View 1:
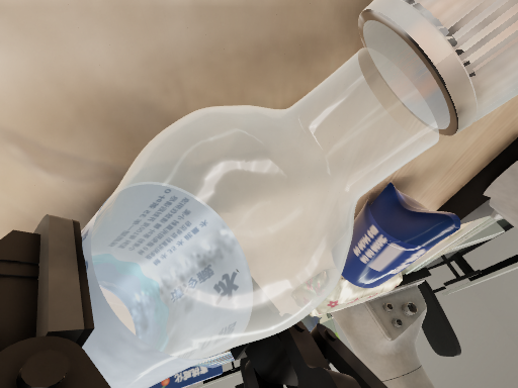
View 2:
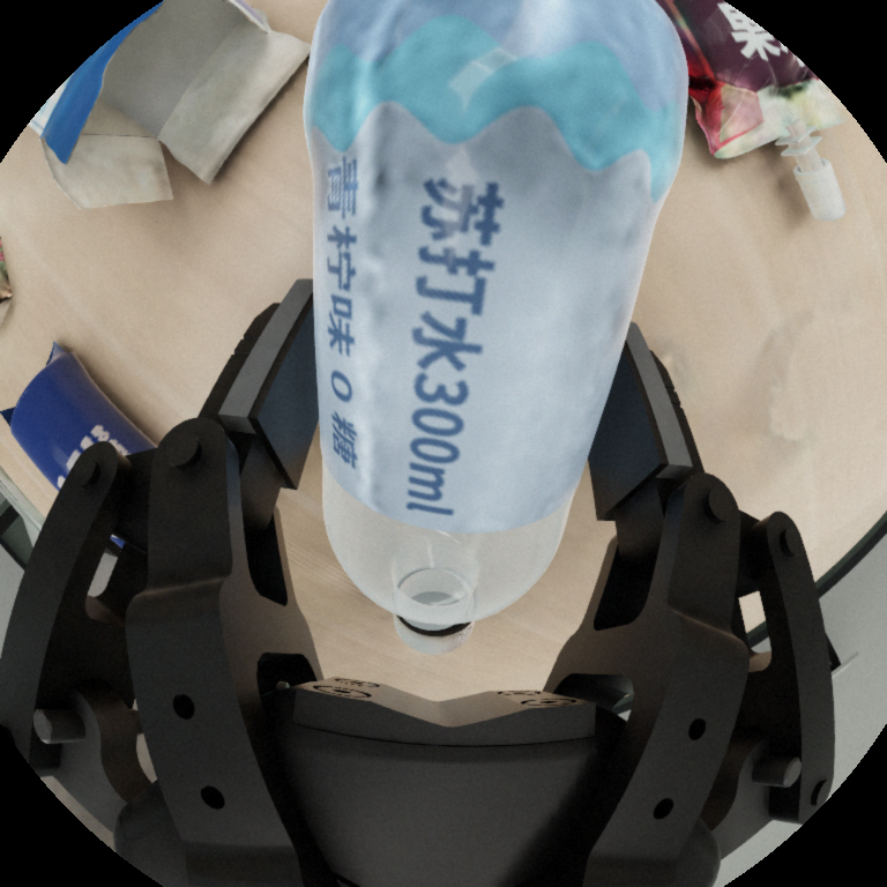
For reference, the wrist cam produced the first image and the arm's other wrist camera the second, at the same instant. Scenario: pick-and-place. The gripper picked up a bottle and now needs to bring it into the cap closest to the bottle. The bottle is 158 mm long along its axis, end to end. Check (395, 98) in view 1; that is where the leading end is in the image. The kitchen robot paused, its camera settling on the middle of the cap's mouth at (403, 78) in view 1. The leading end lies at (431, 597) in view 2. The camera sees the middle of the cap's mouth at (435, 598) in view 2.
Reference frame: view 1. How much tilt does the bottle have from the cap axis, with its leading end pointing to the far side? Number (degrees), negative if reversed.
3
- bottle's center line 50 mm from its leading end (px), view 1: (233, 222)
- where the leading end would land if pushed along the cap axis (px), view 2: (431, 602)
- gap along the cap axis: 3.3 mm

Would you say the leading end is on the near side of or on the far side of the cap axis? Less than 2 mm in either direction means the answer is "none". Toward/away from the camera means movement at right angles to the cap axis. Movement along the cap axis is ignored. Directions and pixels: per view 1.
none
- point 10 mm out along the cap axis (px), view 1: (361, 110)
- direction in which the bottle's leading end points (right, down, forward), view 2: [-0.09, 0.81, 0.58]
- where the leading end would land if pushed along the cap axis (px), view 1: (410, 87)
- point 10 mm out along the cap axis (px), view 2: (436, 583)

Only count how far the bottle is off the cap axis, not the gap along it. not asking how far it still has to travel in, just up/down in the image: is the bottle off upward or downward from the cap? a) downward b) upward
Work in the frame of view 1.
a
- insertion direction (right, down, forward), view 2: [-0.06, 0.84, 0.54]
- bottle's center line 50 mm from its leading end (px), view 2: (445, 495)
